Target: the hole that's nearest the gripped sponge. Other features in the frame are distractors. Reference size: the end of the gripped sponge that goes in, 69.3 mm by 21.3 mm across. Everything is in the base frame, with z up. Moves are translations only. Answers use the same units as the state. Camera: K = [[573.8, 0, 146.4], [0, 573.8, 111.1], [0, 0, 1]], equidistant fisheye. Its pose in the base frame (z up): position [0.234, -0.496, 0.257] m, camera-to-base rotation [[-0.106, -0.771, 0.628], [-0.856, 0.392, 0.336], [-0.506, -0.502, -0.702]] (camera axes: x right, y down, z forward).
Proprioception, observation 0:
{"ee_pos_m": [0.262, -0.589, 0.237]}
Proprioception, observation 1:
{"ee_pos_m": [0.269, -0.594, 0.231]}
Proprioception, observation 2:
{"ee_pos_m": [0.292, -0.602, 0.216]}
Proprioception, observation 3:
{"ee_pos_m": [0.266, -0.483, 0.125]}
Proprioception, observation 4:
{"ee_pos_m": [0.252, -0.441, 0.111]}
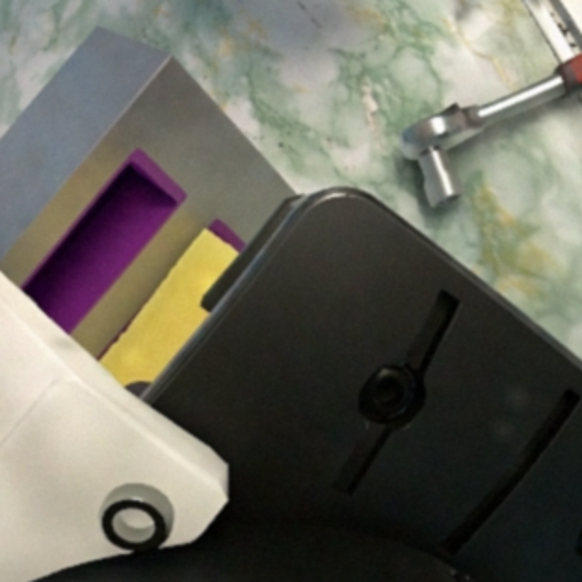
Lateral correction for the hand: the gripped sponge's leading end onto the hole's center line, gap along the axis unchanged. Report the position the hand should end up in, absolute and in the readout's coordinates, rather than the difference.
[0.251, -0.441, 0.109]
